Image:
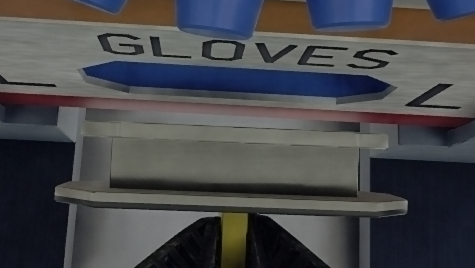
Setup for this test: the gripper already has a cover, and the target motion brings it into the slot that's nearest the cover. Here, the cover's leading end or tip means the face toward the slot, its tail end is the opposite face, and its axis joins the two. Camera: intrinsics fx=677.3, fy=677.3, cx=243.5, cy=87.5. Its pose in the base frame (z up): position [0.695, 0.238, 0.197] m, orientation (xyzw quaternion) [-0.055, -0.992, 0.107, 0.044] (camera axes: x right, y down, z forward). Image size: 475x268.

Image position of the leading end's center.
(235, 127)
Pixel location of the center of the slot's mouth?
(237, 84)
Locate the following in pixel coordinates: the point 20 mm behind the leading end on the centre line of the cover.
(230, 246)
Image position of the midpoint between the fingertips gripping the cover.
(231, 234)
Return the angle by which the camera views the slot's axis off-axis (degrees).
77°
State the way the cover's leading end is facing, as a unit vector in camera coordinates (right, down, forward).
[0.04, -1.00, 0.07]
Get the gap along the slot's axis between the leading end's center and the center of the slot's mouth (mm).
10 mm
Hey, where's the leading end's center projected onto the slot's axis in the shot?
(235, 136)
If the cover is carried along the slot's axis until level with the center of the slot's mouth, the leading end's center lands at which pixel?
(237, 71)
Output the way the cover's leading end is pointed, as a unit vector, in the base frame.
[-0.15, -0.98, 0.15]
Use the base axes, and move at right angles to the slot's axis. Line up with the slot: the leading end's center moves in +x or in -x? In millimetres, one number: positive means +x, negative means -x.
-1
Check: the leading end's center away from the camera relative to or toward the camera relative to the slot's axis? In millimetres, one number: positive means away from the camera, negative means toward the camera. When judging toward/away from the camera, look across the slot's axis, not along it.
-10
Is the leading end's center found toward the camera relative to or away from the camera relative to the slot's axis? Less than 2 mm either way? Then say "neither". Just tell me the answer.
toward
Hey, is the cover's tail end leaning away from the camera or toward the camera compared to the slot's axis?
away
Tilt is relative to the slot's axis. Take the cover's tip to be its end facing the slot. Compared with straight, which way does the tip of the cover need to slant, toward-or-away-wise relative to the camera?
Away from the camera
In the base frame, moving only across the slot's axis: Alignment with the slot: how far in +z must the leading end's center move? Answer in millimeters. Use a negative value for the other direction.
-10
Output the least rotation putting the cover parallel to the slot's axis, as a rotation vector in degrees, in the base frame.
[8, -1, 0]
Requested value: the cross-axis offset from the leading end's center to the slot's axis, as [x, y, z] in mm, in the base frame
[-0.5, 0.1, -9.9]
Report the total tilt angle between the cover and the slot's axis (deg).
8°
